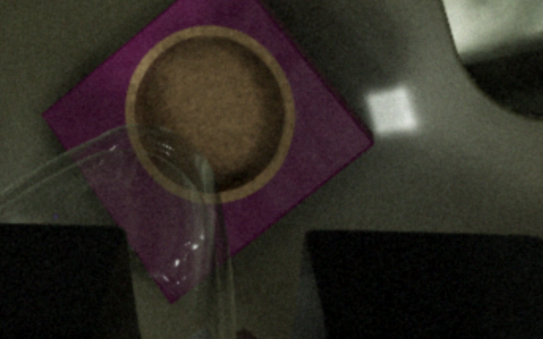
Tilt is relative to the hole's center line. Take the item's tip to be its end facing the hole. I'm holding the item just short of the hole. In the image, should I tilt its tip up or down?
Down
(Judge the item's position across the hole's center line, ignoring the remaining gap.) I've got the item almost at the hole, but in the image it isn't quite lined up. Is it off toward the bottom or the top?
bottom
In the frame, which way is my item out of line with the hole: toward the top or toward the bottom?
bottom
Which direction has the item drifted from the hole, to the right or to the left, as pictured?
It has drifted to the left.
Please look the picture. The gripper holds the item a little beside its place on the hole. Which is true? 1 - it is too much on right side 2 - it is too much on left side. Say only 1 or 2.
2
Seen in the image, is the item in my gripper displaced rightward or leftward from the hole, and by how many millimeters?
Leftward, 11.9 mm
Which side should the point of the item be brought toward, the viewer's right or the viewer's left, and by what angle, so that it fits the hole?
The viewer's right, 2.6°
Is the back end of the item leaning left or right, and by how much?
Right, 2.6°
